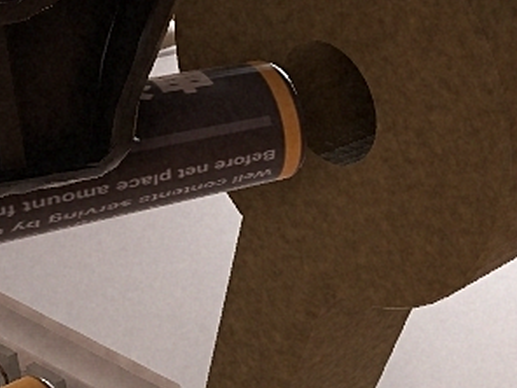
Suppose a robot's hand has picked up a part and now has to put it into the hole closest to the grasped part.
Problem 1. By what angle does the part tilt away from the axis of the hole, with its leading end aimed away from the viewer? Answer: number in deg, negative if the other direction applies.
-13
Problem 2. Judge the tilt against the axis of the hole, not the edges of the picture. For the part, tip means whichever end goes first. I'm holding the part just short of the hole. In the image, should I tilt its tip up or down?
Up
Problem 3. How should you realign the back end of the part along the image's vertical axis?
Tilt it down
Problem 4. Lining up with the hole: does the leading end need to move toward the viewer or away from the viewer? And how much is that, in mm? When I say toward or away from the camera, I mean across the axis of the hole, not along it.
0.2 mm away
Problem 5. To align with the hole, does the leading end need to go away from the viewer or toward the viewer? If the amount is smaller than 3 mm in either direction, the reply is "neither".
neither
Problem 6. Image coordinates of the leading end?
(282, 117)
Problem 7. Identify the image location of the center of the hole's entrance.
(327, 103)
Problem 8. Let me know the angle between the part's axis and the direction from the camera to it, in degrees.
67
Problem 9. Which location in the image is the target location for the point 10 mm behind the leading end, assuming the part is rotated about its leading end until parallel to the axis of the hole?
(175, 152)
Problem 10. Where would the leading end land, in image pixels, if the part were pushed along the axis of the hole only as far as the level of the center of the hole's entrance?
(328, 102)
